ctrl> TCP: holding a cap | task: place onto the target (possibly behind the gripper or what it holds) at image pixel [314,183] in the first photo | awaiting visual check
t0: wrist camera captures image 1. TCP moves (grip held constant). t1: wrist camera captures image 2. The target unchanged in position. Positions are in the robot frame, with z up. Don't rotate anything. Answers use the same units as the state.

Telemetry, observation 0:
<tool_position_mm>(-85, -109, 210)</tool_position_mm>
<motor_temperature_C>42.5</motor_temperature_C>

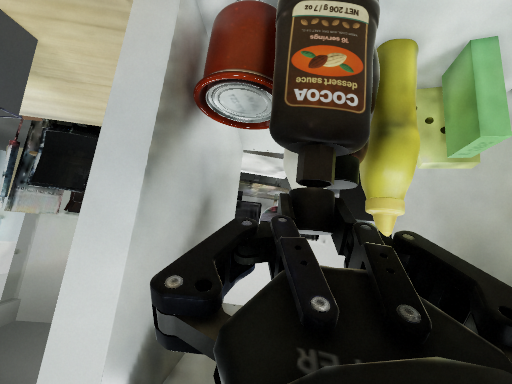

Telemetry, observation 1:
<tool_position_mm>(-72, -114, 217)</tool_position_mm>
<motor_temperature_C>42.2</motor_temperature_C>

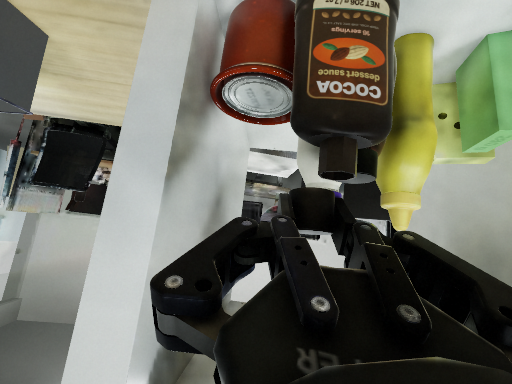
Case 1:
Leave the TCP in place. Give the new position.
(-72, -114, 217)
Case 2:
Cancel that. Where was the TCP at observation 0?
(-85, -109, 210)
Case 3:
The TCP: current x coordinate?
-72 mm
